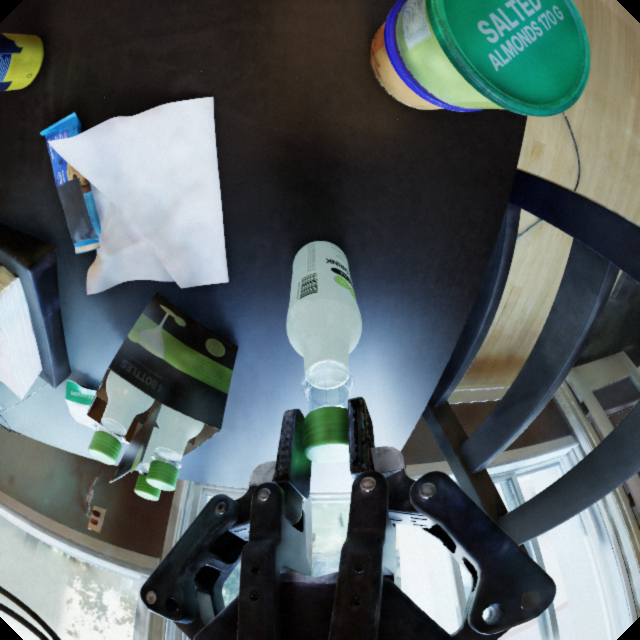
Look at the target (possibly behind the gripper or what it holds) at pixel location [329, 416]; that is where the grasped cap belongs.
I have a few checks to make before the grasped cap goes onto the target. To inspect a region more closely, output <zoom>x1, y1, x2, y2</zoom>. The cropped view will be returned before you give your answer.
<zoom>270, 380, 370, 480</zoom>
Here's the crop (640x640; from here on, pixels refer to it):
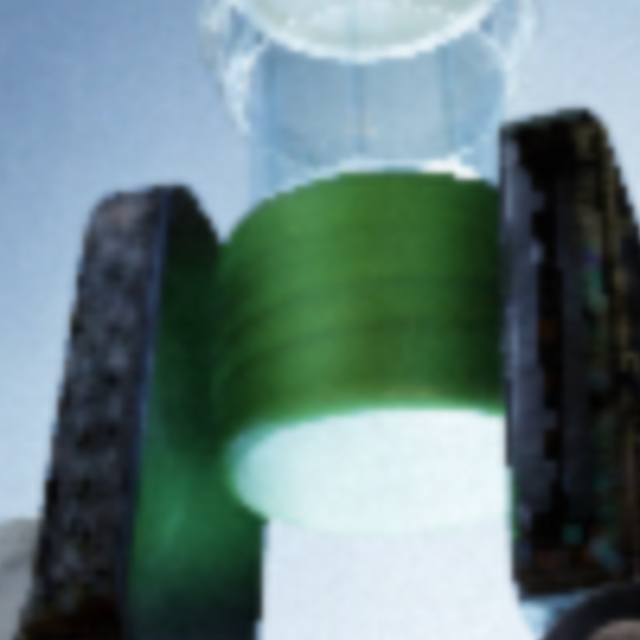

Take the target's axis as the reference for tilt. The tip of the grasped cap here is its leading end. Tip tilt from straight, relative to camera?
4° toward the camera.

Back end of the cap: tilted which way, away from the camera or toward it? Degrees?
Away from the camera, 4°

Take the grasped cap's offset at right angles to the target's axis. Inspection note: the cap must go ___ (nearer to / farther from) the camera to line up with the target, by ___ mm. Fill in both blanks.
Farther from, 2 mm

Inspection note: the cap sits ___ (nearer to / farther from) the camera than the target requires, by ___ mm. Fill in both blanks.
Nearer to, 2 mm
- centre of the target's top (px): [382, 235]
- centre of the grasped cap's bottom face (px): [389, 257]
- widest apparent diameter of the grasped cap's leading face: 351 px
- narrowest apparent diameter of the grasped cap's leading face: 174 px
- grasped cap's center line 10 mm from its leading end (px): [394, 378]
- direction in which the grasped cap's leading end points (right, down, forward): [-0.01, -0.65, 0.76]
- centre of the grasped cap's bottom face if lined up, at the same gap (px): [385, 275]
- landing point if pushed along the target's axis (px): [387, 216]
